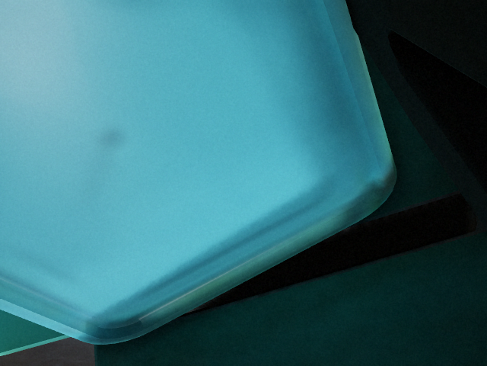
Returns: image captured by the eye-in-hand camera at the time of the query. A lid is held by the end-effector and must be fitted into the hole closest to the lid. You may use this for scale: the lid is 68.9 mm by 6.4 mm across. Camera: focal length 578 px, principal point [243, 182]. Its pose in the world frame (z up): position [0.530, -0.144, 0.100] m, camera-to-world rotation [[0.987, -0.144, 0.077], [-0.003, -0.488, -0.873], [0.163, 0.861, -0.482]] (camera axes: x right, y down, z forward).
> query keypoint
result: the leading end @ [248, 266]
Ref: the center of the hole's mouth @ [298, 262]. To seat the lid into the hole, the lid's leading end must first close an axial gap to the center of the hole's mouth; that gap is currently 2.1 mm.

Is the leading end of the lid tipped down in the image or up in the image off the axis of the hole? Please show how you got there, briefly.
Leading end at [248, 266]
50 mm back along its center line: [119, 142]
If it were straight, that would be at [125, 155]
The difference has a component of 15.0 px up in the image
At about 6.65 px/mm, that's 15.0 / 6.65 = 2.3 mm
Its tail end leans asin(2.3 / 50) = 3° that way, so its leading end points down in the image
Final answer: Down
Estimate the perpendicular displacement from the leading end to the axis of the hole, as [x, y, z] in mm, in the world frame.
[9.3, 3.3, 1.3]
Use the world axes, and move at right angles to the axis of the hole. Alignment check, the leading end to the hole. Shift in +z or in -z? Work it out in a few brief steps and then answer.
Move right ≈ 9.9 mm, along [0.93, 0.33, 0.17]
Move down in the image ≈ -0.4 mm, along [-0.16, -0.06, 0.98]
z: 9.9 × 0.17 + -0.4 × 0.98 = 1.3 mm
Final answer: +z
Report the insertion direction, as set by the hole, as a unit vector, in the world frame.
[0.33, -0.94, 0.00]
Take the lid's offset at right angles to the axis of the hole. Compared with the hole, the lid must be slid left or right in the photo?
Right
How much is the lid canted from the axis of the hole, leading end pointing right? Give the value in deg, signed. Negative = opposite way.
1
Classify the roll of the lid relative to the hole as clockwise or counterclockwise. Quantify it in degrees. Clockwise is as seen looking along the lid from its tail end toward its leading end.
Counterclockwise, 12°
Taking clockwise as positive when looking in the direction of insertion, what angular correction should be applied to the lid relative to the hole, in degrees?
12°
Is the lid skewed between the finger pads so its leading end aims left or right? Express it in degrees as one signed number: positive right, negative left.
0
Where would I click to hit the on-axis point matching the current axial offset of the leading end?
[295, 259]
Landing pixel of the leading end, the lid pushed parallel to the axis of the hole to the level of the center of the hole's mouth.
[251, 269]
